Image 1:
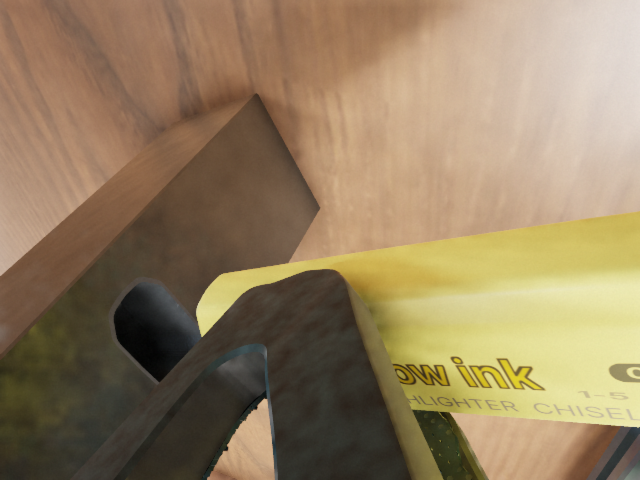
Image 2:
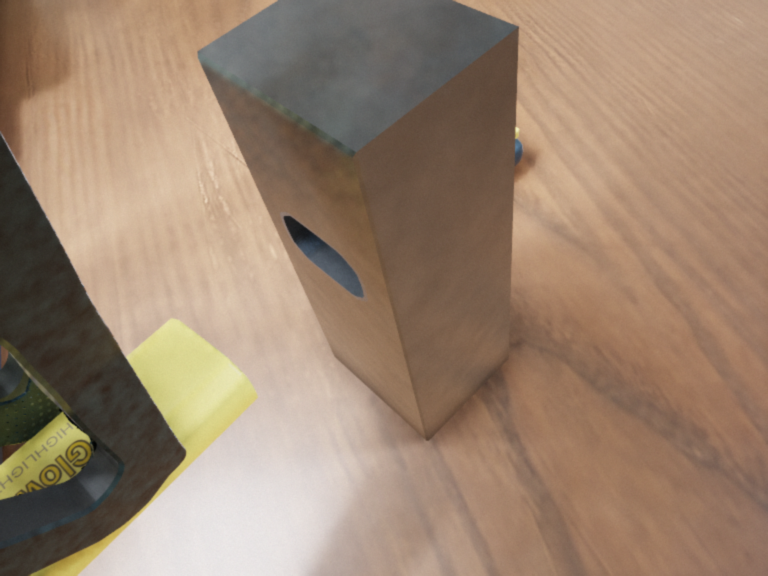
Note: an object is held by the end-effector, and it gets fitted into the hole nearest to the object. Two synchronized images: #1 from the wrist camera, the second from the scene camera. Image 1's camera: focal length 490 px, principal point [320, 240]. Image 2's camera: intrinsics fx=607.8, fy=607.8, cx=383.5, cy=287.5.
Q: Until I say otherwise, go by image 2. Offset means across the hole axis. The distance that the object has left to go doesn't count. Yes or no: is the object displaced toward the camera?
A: Yes
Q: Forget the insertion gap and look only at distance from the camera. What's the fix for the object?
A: Move it away from the camera.
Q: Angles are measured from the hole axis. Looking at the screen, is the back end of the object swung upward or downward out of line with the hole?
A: downward
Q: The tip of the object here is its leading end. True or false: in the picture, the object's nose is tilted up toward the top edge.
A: True
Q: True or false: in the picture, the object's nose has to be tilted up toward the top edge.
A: False
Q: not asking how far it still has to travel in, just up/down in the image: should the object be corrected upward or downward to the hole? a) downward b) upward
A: b
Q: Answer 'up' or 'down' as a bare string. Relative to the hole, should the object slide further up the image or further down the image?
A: up
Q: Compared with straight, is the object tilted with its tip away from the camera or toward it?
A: It's tilted with its tip away from the camera.
